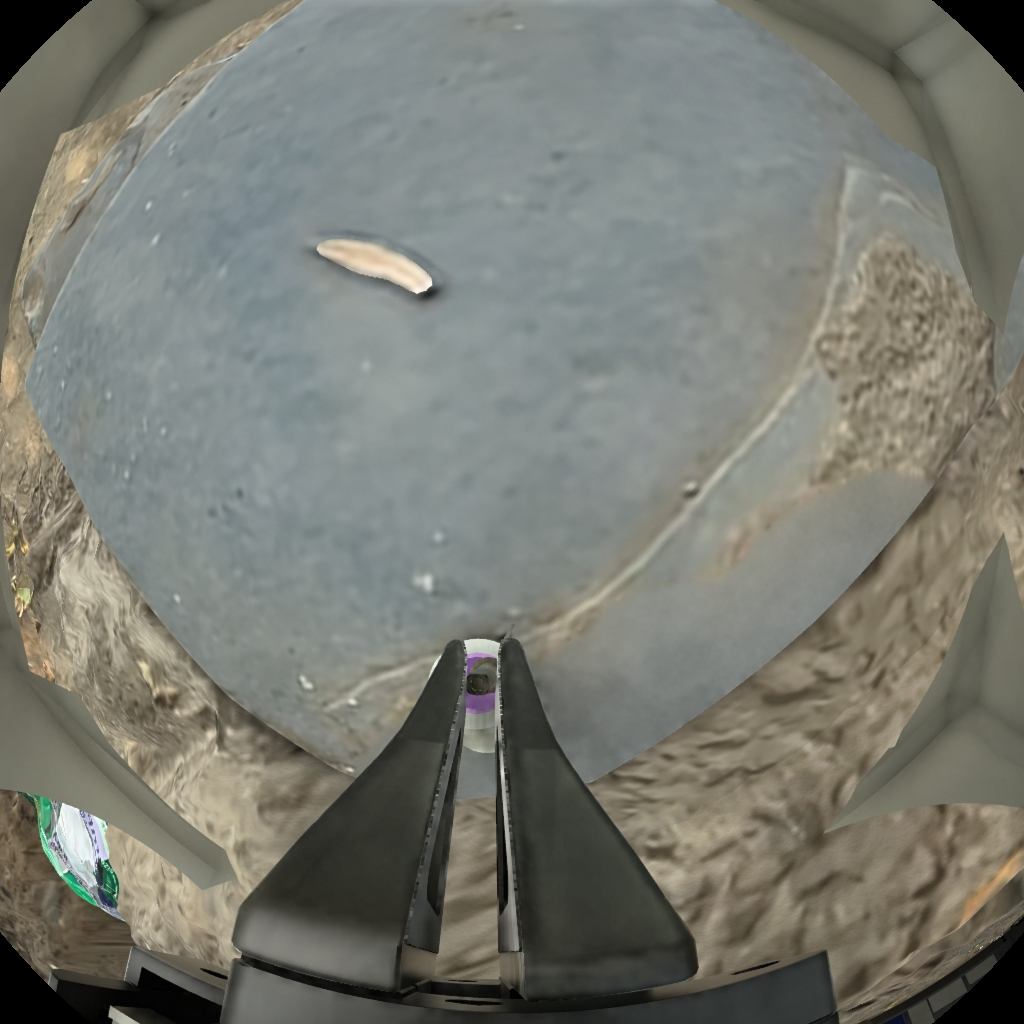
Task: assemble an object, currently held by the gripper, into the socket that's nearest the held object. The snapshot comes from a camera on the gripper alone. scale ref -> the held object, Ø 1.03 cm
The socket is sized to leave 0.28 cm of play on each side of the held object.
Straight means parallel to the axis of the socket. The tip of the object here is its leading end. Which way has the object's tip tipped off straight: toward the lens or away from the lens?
Away from the lens, by 24.6°.
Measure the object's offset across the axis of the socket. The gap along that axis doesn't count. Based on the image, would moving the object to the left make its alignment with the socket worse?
No
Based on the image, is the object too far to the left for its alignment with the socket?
No
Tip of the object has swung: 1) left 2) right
2
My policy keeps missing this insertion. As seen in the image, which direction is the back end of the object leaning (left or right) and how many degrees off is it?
Left, 9.4 degrees
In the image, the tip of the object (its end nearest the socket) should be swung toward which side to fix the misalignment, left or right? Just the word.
left
